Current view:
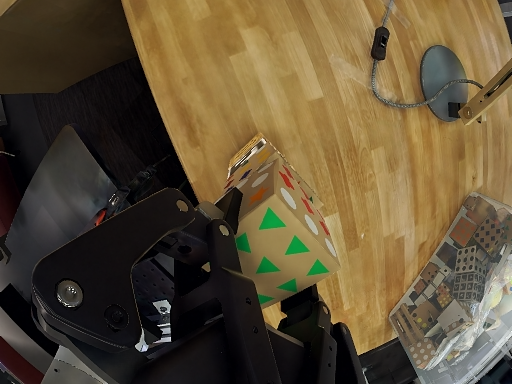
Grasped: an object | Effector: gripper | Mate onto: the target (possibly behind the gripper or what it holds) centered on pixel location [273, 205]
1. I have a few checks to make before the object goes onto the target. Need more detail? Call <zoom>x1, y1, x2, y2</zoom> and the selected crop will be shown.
<zoom>170, 100, 390, 320</zoom>
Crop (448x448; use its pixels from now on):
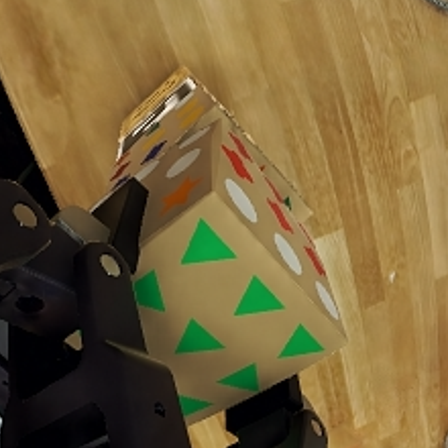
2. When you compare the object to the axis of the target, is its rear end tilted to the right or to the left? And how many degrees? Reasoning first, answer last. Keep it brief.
Leading end at (201,224)
50 mm back along its center line: (199,323)
If it were straight, that would be at (223,304)
The difference has a component of 28.7 px to the left
At about 3.98 px/mm, that's 28.7 / 3.98 = 7.2 mm
Its rear end leans asin(7.2 / 50) = 8° that way, so its leading end points to the right
So: 8 degrees left
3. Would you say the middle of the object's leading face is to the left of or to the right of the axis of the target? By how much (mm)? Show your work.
Leading end at (201,224), target at (210,214)
Gap along the axis ≈ 7.6 mm
Pushed straight on, it lands at (198,216)
Its miss has a component of 11.9 px to the left
Scale that way ≈ 2.79 px/mm
Offset = 11.9 / 2.79 = 4.3 mm
So: 4.3 mm left
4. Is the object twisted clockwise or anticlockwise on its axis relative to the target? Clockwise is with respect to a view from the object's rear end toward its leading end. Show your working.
Across its leading end, its midline runs from (139,263) to (269,180)
Matched to the target, that would run from (143,268) to (264,175)
So it's rolled about 5° clockwise
So: Clockwise
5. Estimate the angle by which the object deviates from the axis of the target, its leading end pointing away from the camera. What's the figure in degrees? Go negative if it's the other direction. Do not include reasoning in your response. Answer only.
-4
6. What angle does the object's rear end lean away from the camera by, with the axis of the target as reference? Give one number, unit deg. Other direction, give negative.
4
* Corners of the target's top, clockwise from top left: (98,213), (216,102), (316,213), (204,308)
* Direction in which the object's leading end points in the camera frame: [0.06, -0.43, 0.90]
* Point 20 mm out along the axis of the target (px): (218,238)
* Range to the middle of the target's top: 16.9 cm
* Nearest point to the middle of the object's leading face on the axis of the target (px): (213,222)
